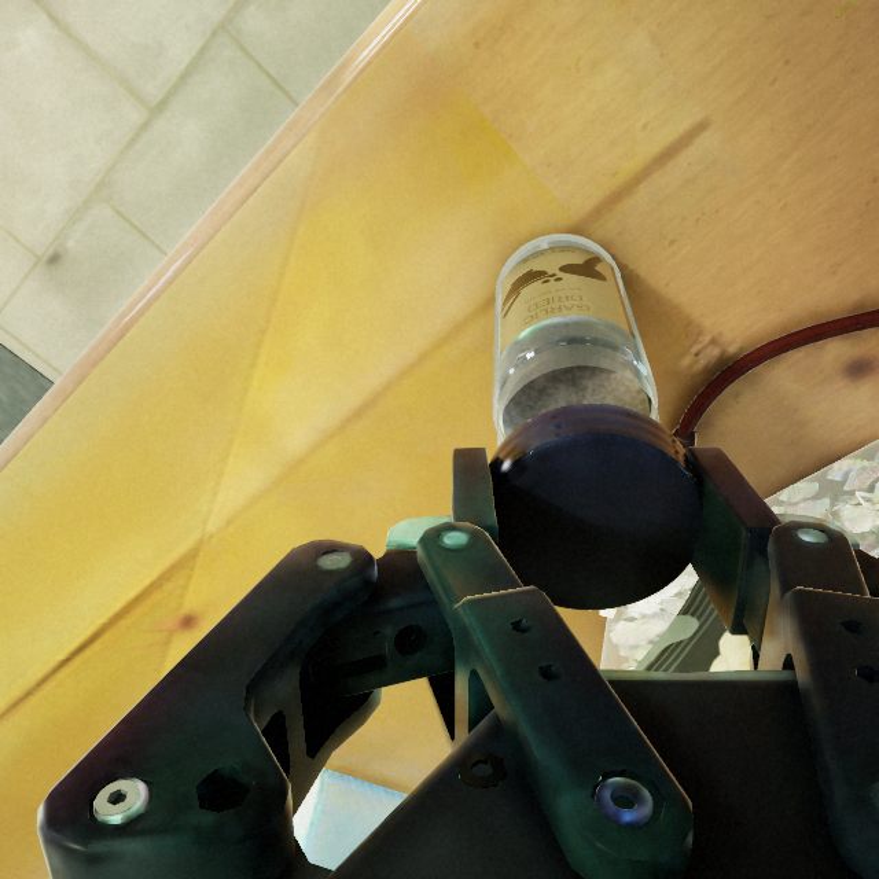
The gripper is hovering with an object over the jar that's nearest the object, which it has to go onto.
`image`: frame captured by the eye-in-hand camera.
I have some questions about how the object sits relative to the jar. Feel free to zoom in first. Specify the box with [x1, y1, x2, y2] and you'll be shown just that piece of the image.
[390, 300, 750, 660]
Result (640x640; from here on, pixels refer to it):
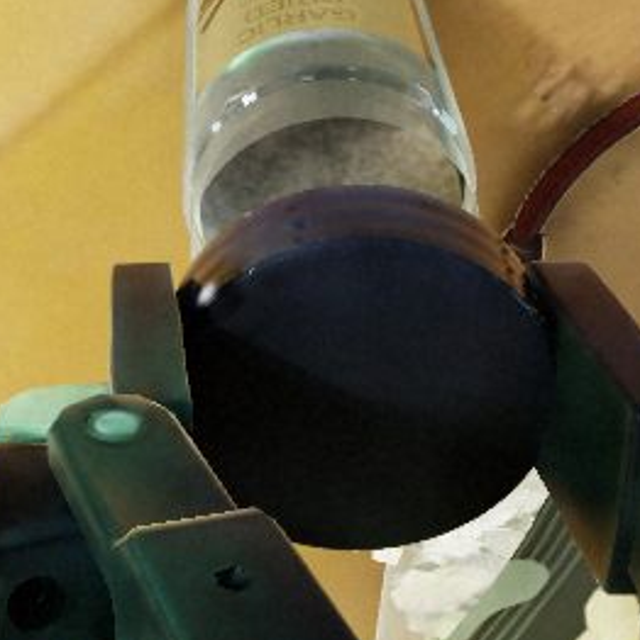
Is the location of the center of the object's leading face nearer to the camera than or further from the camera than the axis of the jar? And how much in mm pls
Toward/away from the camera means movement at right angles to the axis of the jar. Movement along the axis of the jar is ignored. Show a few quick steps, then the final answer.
Leading end at (350, 343), jar at (329, 211)
Gap along the axis ≈ 33.3 mm
Pushed straight on, it lands at (329, 200)
Its miss has a component of 11.3 px nearer to the camera
Scale that way ≈ 5.99 px/mm
Offset = 11.3 / 5.99 = 1.9 mm
So: 1.9 mm nearer
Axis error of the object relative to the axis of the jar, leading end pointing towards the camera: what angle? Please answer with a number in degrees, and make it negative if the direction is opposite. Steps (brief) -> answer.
If it were straight, the object would be seen about 38° from end-on
It's seen about 35° from end-on
Its back end leans 38 - 35 = 3° nearer to the camera, so its leading end points further from the camera
So: -3
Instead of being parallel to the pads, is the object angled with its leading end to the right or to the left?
right
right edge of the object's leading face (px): (540, 320)
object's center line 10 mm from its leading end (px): (356, 393)
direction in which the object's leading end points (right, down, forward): [0.08, -0.52, 0.85]
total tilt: 2°
